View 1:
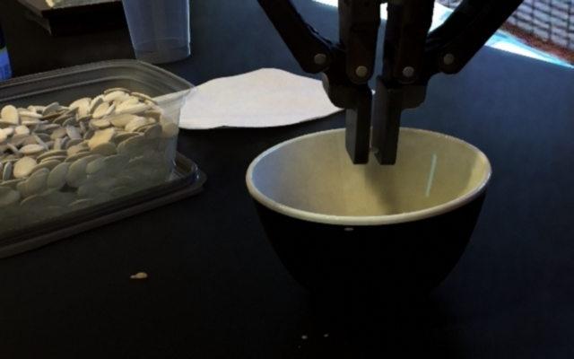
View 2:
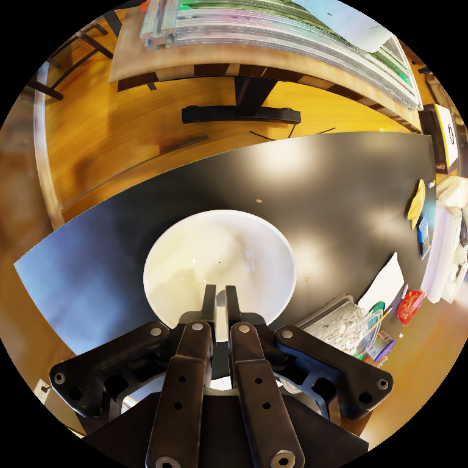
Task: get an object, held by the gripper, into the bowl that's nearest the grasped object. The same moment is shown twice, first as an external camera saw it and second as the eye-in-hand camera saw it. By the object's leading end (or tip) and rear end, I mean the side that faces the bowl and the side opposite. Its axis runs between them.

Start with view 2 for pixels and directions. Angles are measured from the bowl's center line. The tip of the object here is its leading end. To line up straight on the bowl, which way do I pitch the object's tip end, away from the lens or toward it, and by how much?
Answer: Away from the lens, 17°

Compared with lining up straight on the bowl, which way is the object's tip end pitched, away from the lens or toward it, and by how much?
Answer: Toward the lens, 17°

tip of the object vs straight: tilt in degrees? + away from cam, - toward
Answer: -17°

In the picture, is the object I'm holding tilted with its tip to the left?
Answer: No
